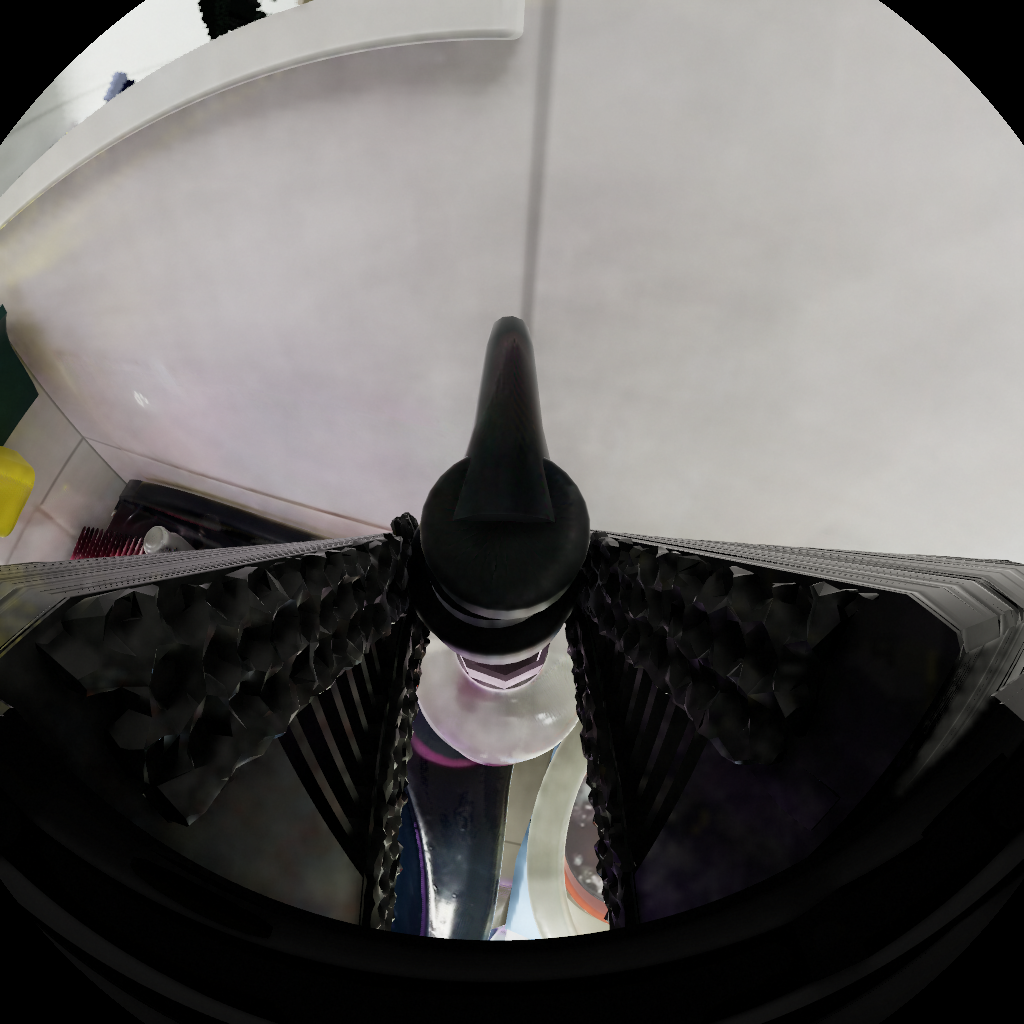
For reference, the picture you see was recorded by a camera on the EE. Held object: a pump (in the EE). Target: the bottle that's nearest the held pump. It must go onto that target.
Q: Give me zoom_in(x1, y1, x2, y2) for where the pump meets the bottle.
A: zoom_in(220, 410, 580, 770)
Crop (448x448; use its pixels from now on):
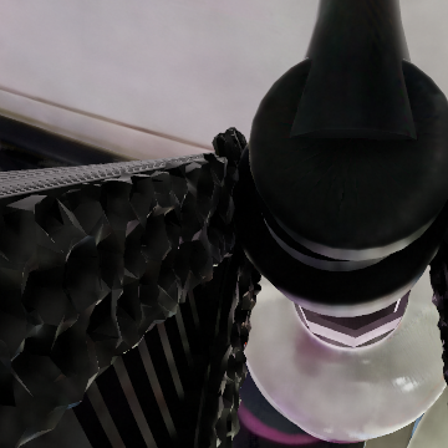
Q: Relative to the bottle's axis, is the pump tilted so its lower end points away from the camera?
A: yes
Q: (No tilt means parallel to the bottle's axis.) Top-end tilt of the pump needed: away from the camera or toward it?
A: The top end needs tilting 8° away from the camera.
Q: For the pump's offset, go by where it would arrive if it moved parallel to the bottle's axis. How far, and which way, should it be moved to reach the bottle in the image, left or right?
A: 1.9 mm right
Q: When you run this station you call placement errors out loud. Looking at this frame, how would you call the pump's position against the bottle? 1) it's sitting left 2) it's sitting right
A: 1
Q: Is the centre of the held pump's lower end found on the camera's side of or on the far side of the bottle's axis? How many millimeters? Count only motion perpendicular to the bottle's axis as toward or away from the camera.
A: far side, 3.2 mm
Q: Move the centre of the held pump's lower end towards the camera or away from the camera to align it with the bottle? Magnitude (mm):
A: towards, 3.2 mm
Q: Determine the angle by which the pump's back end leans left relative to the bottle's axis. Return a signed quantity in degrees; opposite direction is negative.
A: 1
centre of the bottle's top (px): [352, 273]
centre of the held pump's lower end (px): [343, 222]
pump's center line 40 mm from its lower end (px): [337, 126]
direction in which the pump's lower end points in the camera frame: [-0.02, 0.39, 0.92]
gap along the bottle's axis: 19.9 mm
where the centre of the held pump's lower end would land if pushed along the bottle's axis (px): [342, 257]
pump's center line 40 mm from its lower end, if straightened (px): [345, 76]
